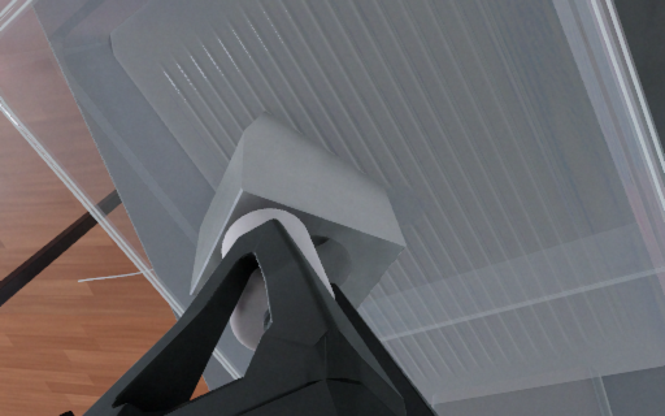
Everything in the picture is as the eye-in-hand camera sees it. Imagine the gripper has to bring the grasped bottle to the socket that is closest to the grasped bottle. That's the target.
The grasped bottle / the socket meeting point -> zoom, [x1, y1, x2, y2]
[110, 60, 400, 350]
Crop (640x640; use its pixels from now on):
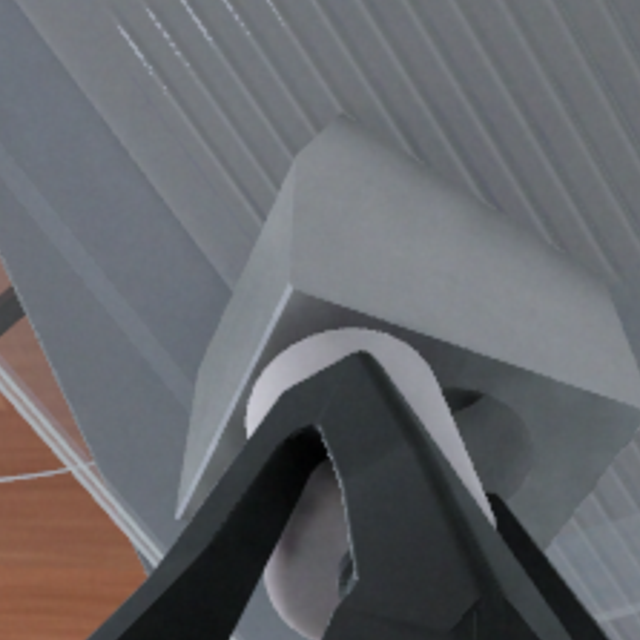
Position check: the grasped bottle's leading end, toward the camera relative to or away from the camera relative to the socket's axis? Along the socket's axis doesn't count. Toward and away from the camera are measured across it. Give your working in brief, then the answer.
Leading end at [343, 408], socket at [440, 460]
Gap along the axis ≈ 5.2 mm
Pushed straight in, it lands at [343, 387]
Its miss has a component of 81.2 px toward the camera
Scale that way ≈ 4.48 px/mm
Offset = 81.2 / 4.48 = 18.1 mm
Final answer: Toward
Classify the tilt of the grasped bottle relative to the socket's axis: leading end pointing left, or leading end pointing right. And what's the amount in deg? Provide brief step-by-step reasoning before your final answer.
Leading end at [343, 408]
10 mm back along its center line: [353, 444]
If it were straight, that would be at [344, 451]
The difference has a component of 9.5 px right
At about 6.72 px/mm, that's 9.5 / 6.72 = 1.4 mm
Its back end leans asin(1.4 / 10) = 8° that way, so its leading end points left
Final answer: Left, 8 degrees
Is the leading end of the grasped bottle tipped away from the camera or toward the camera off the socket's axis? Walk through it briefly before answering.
Leading end at [343, 408]
10 mm back along its center line: [353, 444]
If it were straight, that would be at [344, 451]
The difference has a component of 5.3 px toward the camera
At about 4.94 px/mm, that's 5.3 / 4.94 = 1.1 mm
Its back end leans asin(1.1 / 10) = 6° that way, so its leading end points away from the camera
Final answer: Away
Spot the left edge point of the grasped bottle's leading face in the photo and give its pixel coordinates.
[246, 424]
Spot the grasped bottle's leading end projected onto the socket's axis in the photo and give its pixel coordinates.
[443, 481]
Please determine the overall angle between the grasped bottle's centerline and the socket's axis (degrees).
10 degrees
